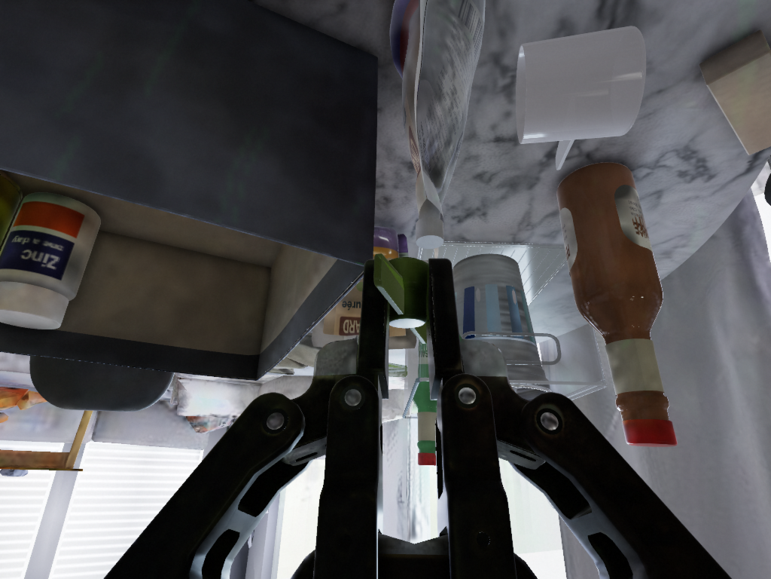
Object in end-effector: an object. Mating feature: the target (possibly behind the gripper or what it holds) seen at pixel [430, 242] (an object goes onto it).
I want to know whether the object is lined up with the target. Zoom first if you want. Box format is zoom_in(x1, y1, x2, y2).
zoom_in(340, 180, 490, 330)
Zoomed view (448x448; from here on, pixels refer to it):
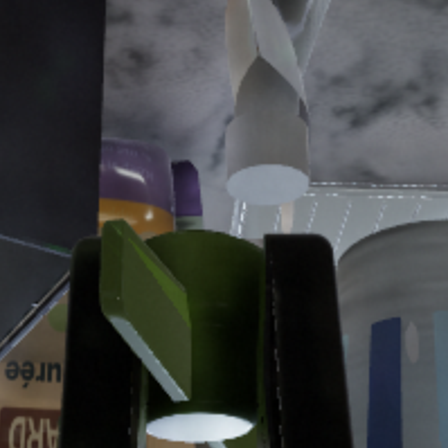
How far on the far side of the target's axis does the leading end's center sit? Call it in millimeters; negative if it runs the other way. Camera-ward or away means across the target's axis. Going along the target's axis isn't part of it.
-3.9
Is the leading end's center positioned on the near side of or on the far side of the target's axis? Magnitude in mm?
near side, 3.9 mm
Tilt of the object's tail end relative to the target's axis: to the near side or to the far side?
far side
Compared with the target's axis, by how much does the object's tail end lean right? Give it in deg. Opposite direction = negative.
1
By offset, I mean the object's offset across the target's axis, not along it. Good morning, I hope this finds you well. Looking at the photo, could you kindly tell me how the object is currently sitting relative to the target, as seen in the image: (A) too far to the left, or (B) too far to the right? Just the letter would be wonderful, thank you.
A
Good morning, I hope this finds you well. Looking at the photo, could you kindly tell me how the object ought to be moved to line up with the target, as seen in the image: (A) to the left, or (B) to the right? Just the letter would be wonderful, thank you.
B
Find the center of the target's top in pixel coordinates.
(268,185)
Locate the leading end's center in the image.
(193,253)
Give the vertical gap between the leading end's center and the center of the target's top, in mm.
10.7 mm
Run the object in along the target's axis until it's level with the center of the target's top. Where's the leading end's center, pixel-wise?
(194,170)
